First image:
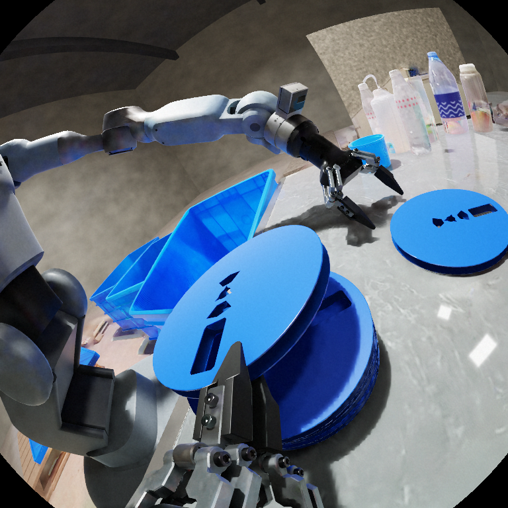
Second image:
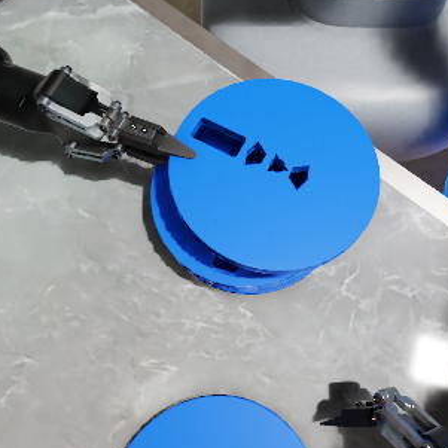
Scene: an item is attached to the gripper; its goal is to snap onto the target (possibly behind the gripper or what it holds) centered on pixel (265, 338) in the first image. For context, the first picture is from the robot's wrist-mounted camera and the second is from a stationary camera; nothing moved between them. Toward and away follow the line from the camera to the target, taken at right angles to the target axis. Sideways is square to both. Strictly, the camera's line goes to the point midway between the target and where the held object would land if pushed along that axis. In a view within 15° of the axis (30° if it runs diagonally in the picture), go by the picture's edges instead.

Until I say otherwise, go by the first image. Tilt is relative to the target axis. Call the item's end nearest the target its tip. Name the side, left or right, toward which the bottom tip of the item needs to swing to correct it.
left
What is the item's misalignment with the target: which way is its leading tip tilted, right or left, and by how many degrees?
Right, 5 degrees
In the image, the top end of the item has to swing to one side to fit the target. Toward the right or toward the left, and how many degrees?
Toward the right, 5°
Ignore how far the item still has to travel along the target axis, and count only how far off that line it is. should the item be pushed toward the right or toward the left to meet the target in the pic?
toward the right
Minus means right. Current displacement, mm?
1.6 mm
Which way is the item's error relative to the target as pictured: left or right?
Left
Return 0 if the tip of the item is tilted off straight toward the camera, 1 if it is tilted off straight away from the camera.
0
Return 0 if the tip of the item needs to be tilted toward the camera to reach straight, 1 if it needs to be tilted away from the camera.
1
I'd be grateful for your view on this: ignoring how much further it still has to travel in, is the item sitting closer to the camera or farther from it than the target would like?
farther
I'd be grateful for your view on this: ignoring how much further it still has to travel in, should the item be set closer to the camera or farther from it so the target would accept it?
closer
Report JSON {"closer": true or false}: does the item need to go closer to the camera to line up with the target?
{"closer": true}
